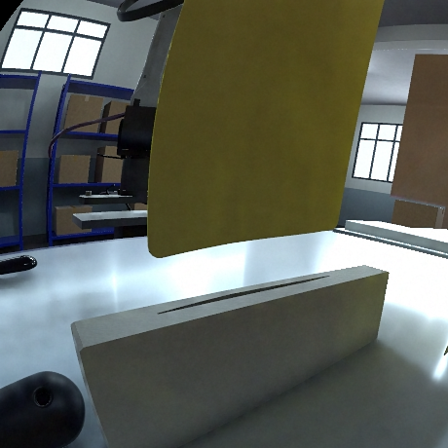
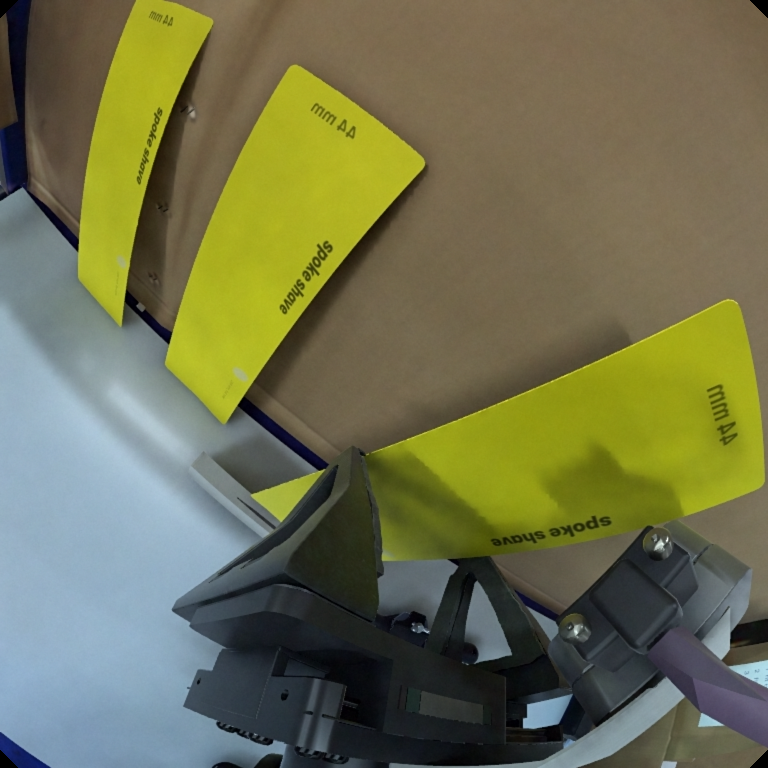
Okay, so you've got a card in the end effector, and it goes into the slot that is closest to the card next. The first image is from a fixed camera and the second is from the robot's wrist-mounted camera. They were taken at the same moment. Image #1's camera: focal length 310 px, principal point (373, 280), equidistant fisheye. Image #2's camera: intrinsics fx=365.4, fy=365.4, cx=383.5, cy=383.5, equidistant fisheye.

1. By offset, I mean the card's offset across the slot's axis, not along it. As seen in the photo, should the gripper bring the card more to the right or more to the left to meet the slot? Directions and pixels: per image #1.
It should bring it more to the right.
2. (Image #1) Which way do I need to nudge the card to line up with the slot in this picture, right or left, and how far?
Right, 0.7 mm
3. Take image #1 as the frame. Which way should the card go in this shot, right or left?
It should go right.
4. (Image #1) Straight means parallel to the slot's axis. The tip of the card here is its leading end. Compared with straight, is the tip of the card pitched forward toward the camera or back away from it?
The tip is pitched back away from the camera.
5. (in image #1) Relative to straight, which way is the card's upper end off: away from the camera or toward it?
Its upper end is off toward the camera.
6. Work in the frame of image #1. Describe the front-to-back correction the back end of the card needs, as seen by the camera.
Leaning away from the camera
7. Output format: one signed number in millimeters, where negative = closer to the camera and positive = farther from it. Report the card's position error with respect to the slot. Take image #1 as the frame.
-4.1
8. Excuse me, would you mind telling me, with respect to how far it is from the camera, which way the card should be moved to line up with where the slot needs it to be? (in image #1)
Farther from the camera
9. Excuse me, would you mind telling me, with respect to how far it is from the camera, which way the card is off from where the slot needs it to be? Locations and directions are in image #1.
Too near the camera
